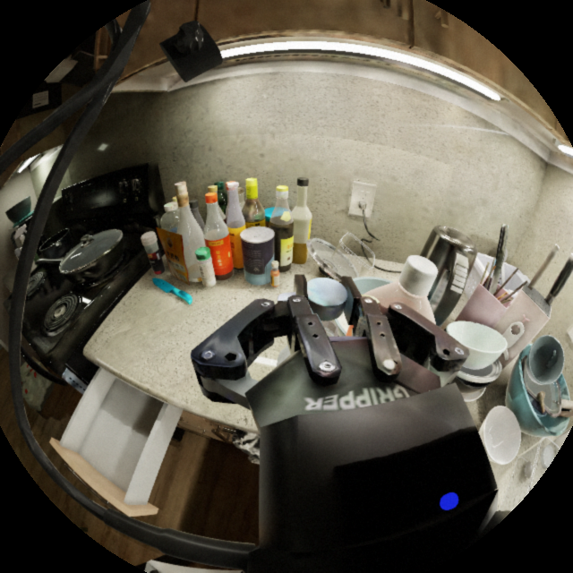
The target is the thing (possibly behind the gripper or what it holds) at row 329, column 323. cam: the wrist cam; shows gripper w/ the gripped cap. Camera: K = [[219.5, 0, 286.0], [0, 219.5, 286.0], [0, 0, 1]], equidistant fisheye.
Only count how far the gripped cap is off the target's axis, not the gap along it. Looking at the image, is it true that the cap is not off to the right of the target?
Yes

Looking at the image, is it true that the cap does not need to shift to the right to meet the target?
No

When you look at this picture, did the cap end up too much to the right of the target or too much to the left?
left
